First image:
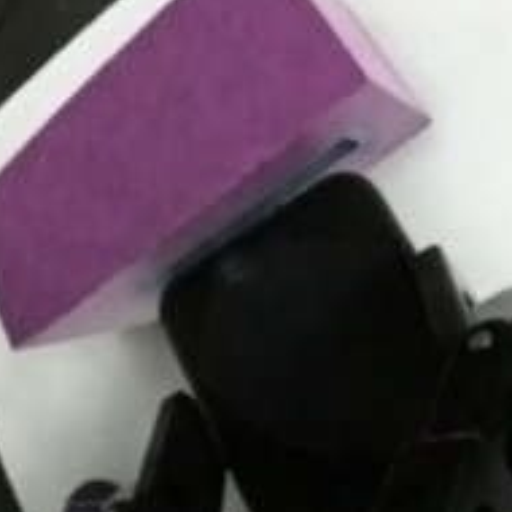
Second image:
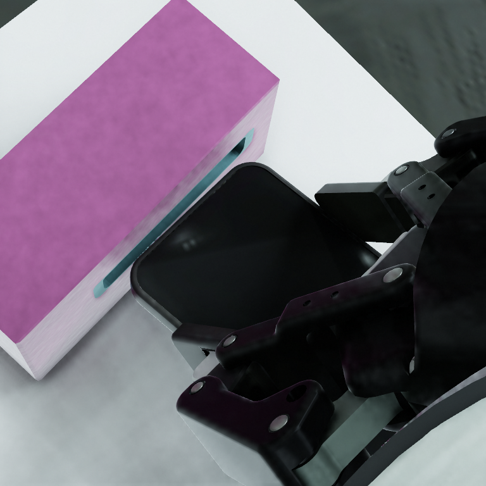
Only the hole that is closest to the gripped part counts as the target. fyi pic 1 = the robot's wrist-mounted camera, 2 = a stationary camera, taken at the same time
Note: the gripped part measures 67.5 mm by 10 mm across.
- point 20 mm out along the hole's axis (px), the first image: (283, 284)
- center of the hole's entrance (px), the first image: (246, 220)
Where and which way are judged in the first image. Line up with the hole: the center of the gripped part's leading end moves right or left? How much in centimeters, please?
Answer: 0.0 cm
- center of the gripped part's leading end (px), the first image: (252, 231)
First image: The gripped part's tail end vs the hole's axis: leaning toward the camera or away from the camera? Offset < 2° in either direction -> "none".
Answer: toward
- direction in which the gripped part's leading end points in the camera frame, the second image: [-0.75, -0.61, 0.26]
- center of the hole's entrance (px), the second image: (175, 212)
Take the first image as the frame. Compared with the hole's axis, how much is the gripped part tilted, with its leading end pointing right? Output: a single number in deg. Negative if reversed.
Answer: 2.3
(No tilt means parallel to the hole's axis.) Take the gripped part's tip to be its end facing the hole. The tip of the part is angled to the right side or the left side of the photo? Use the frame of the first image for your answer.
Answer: It is angled to the right side.
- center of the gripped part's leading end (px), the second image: (185, 217)
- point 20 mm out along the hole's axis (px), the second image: (218, 250)
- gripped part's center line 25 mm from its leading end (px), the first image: (295, 314)
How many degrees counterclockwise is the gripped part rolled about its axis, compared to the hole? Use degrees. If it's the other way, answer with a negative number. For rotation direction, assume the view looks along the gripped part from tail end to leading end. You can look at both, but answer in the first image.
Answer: -7.4
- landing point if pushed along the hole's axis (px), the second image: (177, 210)
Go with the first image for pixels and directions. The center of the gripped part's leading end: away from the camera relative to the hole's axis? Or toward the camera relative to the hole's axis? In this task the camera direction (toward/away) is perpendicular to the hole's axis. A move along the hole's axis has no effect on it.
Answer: toward
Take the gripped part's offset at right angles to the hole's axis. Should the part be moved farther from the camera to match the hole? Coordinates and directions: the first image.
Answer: Yes
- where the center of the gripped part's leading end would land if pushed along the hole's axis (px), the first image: (245, 218)
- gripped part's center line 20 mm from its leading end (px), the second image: (228, 252)
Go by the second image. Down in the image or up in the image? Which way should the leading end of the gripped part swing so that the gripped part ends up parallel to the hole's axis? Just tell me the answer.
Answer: up
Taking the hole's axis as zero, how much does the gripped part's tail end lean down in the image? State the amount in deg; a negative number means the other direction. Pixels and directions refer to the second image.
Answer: -2.3
